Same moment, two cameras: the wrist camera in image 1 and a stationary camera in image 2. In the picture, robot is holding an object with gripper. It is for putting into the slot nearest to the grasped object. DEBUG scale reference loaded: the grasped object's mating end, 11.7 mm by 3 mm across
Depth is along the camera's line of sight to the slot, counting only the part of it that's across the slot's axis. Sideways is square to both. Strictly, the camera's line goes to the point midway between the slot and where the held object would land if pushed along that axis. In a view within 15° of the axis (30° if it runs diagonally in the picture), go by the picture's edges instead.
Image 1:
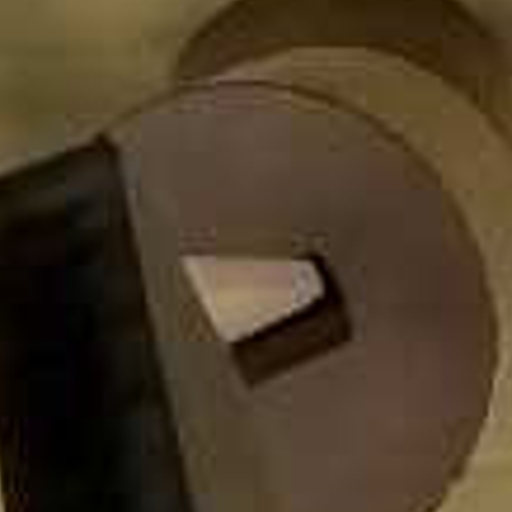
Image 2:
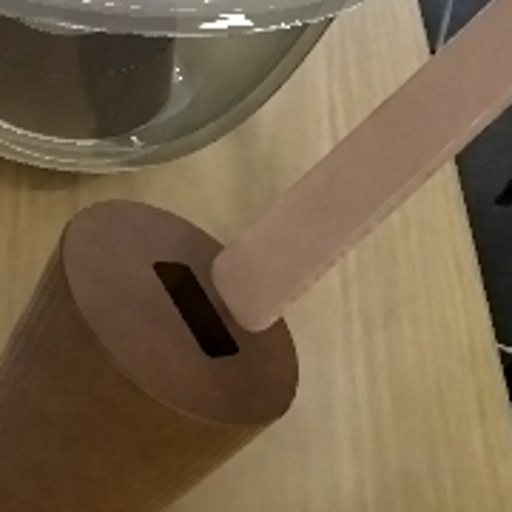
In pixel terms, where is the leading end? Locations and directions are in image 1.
(257, 308)
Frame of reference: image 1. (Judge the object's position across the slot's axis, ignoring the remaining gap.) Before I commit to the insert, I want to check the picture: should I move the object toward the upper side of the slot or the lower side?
Move it toward the lower side in the picture.
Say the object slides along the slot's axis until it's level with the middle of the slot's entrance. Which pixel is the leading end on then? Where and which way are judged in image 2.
(213, 322)
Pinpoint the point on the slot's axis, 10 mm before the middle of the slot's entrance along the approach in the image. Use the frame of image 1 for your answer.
(223, 357)
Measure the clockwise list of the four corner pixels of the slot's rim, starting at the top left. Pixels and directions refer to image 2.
(148, 261), (186, 262), (242, 353), (207, 359)
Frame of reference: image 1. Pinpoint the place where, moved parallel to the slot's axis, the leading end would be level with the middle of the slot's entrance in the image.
(266, 300)
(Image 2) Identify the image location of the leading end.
(228, 304)
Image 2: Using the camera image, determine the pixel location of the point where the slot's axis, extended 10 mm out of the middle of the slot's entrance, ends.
(238, 258)
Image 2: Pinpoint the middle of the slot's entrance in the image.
(196, 308)
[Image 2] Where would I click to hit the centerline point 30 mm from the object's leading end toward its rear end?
(414, 133)
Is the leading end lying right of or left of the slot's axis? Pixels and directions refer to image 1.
Right
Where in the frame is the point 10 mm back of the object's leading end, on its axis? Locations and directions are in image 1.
(226, 307)
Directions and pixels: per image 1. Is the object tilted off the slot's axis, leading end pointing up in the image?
No
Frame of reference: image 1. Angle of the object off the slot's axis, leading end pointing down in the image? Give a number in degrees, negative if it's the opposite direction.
+9
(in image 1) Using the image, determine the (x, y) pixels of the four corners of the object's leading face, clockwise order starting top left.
(187, 320), (311, 259), (328, 296), (203, 357)
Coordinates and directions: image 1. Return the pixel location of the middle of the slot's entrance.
(248, 333)
